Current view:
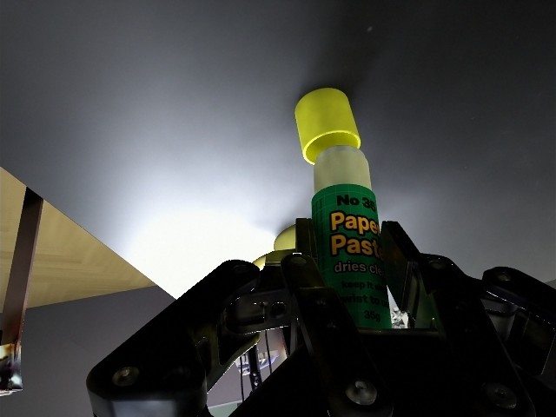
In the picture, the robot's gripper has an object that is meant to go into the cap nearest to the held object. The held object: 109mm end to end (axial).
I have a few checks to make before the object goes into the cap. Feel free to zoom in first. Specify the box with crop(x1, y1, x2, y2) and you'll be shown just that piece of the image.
crop(216, 40, 556, 380)
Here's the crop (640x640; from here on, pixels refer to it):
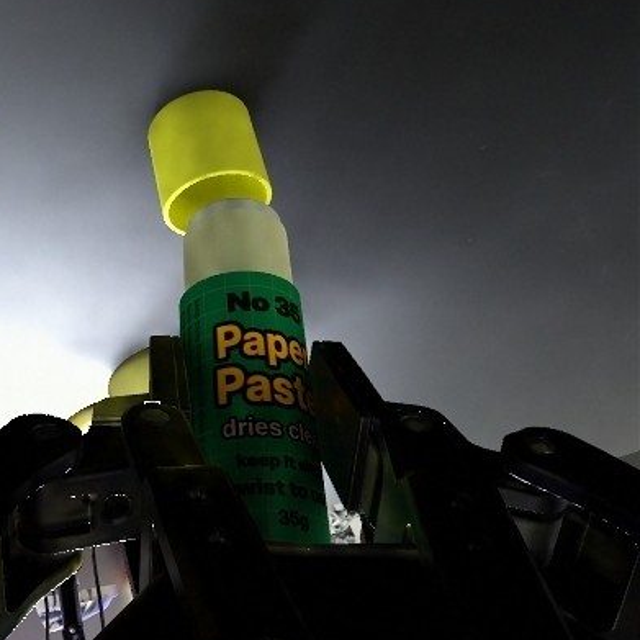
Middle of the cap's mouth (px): (217, 206)
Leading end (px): (233, 226)
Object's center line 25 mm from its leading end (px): (239, 306)
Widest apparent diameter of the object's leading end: 94 px
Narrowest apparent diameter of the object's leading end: 57 px
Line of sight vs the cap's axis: 56°
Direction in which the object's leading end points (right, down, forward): [0.03, -0.86, 0.52]
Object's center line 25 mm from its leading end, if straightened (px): (254, 308)
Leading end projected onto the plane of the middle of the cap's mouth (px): (225, 198)
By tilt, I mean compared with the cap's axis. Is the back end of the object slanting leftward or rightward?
It slants leftward.
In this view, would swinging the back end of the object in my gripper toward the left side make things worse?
Yes
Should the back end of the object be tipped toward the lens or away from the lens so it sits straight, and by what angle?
Away from the lens, 6°
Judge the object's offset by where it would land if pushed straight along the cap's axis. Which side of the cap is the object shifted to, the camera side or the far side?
The camera side, 2.7 mm.
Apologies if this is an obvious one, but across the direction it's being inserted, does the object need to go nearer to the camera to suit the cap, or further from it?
further
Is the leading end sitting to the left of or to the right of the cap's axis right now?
Right
